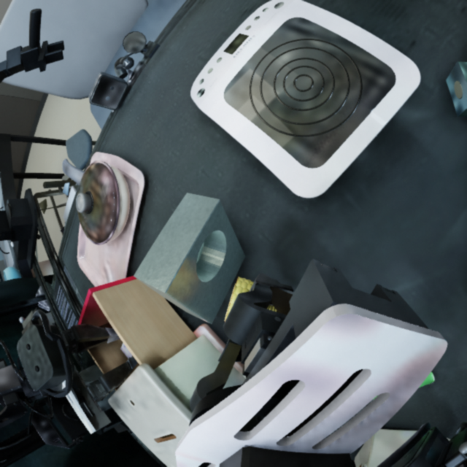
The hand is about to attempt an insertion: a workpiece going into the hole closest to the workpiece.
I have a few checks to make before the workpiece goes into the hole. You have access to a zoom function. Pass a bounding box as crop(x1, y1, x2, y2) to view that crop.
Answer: crop(90, 200, 260, 370)
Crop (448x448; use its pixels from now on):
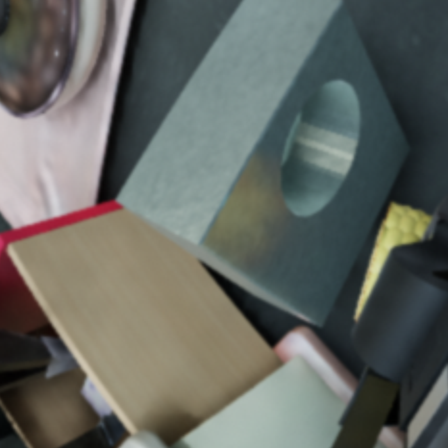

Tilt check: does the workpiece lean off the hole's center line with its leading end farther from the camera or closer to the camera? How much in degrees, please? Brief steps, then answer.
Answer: If it were straight, the workpiece would be seen about 69° from end-on
It's seen about 89° from end-on
Its back end leans 89 - 69 = 20° farther from the camera, so its leading end points closer to the camera
Answer: 20° closer
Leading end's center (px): x=369, y=269
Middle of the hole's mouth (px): x=323, y=149
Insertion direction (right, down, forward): [-0.87, -0.24, 0.43]
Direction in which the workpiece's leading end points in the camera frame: [-0.96, -0.26, 0.08]

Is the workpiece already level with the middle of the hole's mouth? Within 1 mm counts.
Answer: No
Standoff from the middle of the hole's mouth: 25.9 mm
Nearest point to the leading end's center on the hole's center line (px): x=403, y=176
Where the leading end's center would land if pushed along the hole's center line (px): x=290, y=236
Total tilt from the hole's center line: 21°
